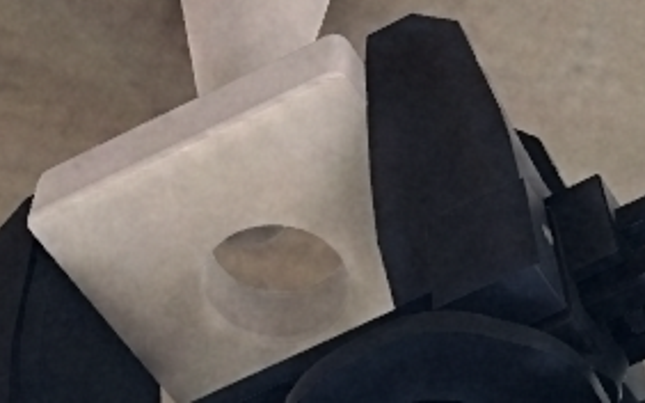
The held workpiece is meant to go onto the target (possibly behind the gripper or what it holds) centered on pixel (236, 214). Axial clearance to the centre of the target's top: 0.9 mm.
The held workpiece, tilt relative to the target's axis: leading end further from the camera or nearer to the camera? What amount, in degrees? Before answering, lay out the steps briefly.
Leading end at (282, 232)
10 mm back along its center line: (278, 285)
If it were straight, that would be at (280, 285)
The difference has a component of 0.3 px nearer to the camera
At about 6.53 px/mm, that's 0.3 / 6.53 = 0.0 mm
Its tail end leans asin(0.0 / 10) = 0° that way
Answer: 0 deg

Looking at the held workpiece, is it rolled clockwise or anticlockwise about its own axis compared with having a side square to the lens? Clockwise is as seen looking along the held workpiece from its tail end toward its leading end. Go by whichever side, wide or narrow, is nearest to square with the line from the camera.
anticlockwise

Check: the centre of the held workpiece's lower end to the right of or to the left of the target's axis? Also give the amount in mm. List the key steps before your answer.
Leading end at (282, 232), target at (236, 214)
Gap along the axis ≈ 0.9 mm
Pushed straight on, it lands at (282, 227)
Its miss has a component of 46.1 px to the right
Scale that way ≈ 7.98 px/mm
Offset = 46.1 / 7.98 = 5.8 mm
Answer: right, 5.8 mm

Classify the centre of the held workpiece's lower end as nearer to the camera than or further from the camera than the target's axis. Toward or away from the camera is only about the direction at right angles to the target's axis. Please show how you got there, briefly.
Leading end at (282, 232), target at (236, 214)
Gap along the axis ≈ 0.9 mm
Pushed straight on, it lands at (282, 227)
Its miss has a component of 10.3 px further from the camera
Scale that way ≈ 6.37 px/mm
Offset = 10.3 / 6.37 = 1.6 mm
Answer: further
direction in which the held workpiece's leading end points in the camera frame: [0.04, -0.47, 0.88]
